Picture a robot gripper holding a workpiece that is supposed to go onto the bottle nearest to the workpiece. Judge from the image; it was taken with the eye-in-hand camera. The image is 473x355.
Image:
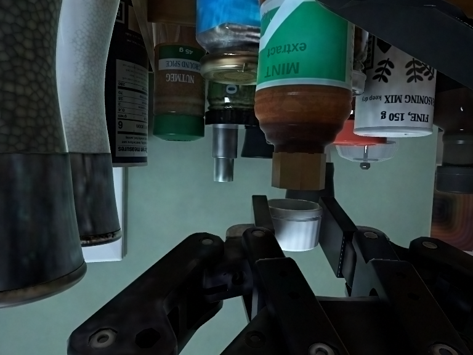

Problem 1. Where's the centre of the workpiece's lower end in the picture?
(291, 204)

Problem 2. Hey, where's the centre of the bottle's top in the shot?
(297, 187)

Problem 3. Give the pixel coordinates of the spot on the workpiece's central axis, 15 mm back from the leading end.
(290, 234)

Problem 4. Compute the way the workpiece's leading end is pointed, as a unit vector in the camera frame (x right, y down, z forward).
[0.04, -0.99, -0.13]

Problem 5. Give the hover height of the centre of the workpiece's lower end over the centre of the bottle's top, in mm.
8.7 mm

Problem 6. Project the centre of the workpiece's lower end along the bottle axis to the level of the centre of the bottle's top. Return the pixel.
(292, 186)

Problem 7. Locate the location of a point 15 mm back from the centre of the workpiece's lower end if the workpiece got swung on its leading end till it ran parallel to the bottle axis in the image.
(290, 234)

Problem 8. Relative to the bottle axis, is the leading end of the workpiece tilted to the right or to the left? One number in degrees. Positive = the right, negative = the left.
1

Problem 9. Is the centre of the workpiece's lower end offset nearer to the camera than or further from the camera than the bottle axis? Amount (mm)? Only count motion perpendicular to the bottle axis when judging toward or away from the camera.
Unclear from this view: probably between 14.0 mm nearer and 9.0 mm further. I'd look again from closer, or from another side.

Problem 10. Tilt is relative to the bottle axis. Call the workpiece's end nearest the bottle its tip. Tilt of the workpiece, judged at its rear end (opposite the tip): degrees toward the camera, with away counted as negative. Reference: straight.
-3°

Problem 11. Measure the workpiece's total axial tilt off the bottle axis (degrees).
3°
